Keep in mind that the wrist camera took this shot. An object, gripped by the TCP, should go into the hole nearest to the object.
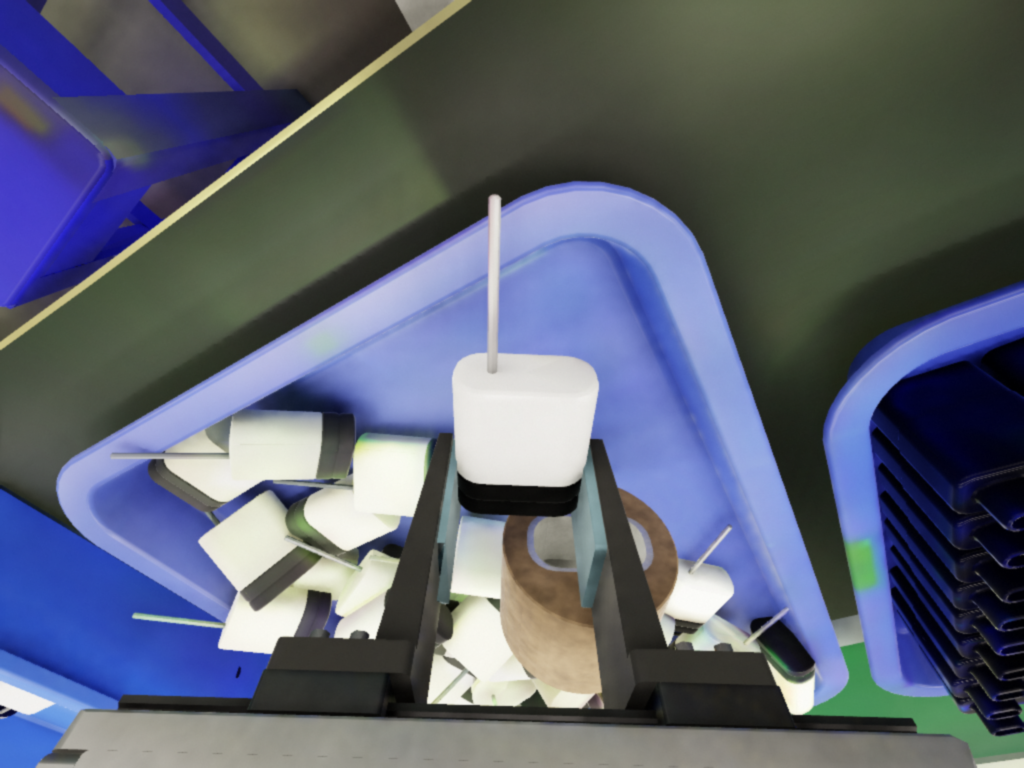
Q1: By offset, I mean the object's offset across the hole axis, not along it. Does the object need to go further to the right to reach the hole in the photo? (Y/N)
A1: Y

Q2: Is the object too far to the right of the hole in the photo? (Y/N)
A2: N

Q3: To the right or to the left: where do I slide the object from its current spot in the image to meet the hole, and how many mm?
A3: To the right, 26.3 mm

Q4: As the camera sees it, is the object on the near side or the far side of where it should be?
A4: the near side
